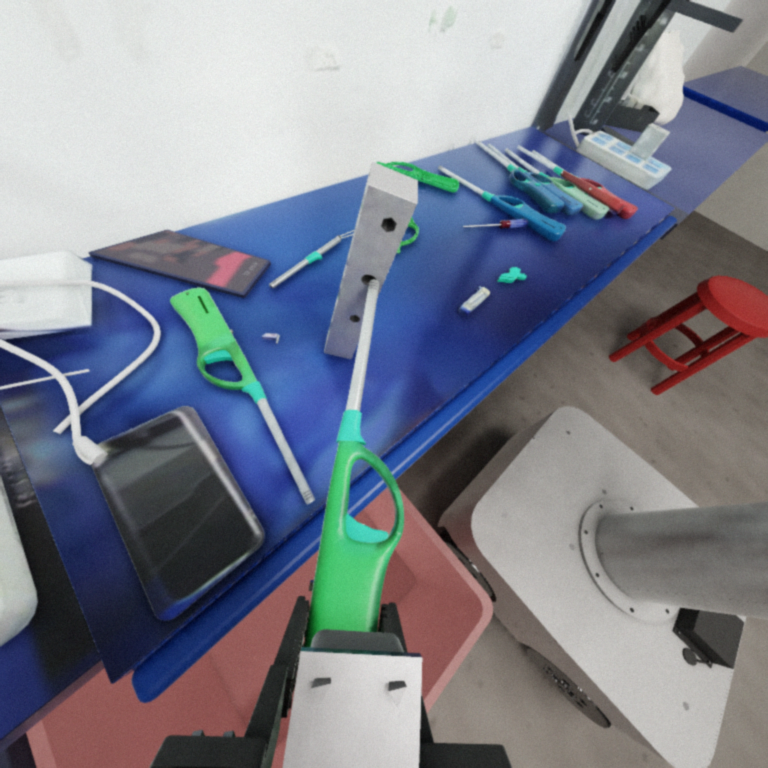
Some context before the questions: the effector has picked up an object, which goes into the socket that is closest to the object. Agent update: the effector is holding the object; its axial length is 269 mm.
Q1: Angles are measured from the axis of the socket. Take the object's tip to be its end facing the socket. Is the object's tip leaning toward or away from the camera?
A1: It's leaning toward the camera.

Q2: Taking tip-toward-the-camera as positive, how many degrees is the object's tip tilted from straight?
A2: 5 degrees

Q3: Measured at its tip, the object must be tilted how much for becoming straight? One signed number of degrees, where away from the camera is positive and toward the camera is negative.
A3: +5°

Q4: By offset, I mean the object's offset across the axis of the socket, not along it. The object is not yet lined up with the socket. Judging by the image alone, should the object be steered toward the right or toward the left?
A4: Toward the left

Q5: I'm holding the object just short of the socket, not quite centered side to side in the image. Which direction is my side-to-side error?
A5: Rightward.

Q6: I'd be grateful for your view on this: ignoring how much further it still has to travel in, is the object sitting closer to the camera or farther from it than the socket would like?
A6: closer

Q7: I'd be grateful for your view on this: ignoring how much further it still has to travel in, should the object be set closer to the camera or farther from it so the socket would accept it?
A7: farther

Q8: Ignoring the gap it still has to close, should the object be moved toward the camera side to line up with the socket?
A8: No
